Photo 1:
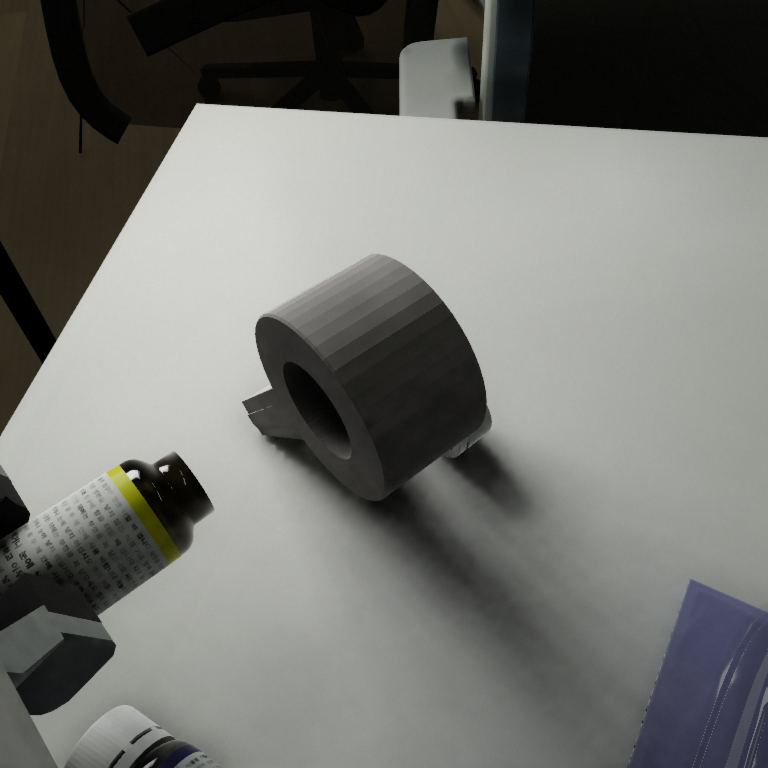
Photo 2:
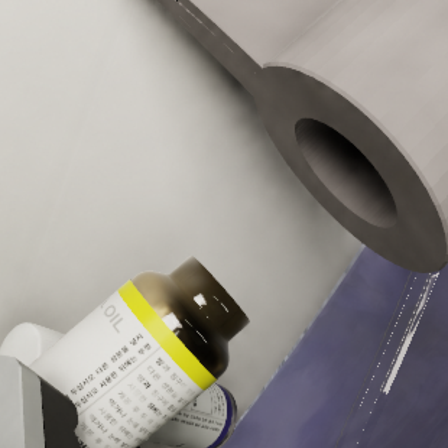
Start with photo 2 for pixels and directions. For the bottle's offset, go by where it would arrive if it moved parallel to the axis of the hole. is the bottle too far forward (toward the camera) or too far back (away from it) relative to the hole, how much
too far forward, 1.9 mm
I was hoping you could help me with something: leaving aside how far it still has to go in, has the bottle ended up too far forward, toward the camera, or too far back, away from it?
forward
